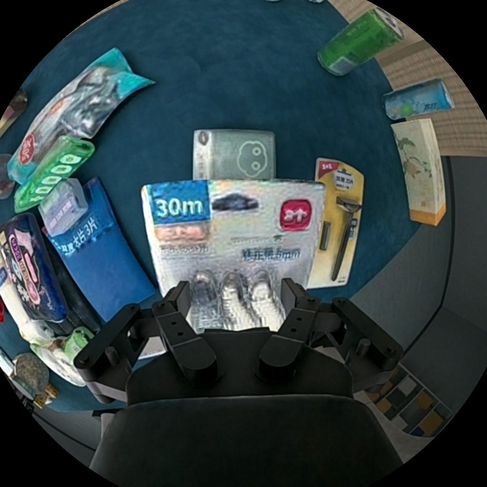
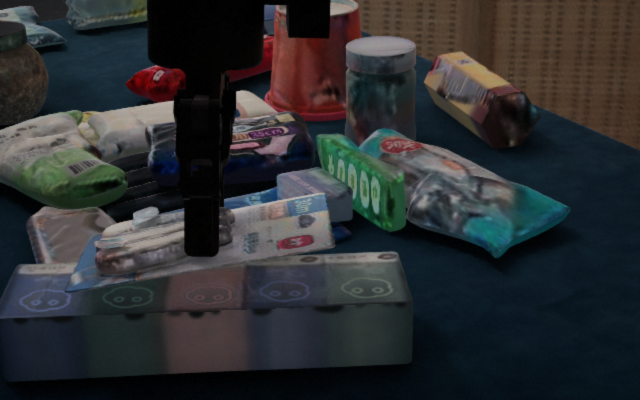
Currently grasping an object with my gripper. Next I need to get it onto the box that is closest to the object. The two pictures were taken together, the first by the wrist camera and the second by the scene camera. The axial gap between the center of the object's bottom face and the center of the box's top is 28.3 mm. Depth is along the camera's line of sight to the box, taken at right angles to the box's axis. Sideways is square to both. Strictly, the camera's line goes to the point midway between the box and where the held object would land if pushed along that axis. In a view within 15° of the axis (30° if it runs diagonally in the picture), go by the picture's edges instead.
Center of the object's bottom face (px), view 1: [236, 290]
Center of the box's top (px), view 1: [236, 275]
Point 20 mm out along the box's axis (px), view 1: [240, 284]
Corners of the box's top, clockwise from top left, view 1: [191, 127], [275, 132], [265, 362], [209, 370]
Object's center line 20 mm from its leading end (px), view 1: [237, 306]
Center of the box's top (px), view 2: [206, 282]
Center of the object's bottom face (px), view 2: [203, 242]
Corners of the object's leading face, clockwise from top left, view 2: [91, 237], [325, 193], [335, 247], [58, 299]
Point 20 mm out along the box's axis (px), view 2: [204, 256]
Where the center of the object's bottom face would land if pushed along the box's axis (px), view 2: [205, 278]
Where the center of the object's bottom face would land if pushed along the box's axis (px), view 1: [230, 276]
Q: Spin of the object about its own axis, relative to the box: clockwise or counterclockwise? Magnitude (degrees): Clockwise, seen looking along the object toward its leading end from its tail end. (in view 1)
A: Counterclockwise, 1 degree
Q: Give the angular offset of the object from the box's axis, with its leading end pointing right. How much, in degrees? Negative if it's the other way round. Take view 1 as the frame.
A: 12
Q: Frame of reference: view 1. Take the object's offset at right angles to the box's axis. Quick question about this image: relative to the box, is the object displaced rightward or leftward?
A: It's displaced leftward.
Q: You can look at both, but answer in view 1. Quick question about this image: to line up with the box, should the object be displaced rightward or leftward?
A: It should be displaced rightward.
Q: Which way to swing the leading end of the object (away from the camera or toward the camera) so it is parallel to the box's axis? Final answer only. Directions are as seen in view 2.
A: Away
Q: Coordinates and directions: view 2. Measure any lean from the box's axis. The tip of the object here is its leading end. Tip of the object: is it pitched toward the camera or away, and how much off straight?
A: Toward, 10°
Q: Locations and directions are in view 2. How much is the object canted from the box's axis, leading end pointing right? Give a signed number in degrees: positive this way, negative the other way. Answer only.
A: 8
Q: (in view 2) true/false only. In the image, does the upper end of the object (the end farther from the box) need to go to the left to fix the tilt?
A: false
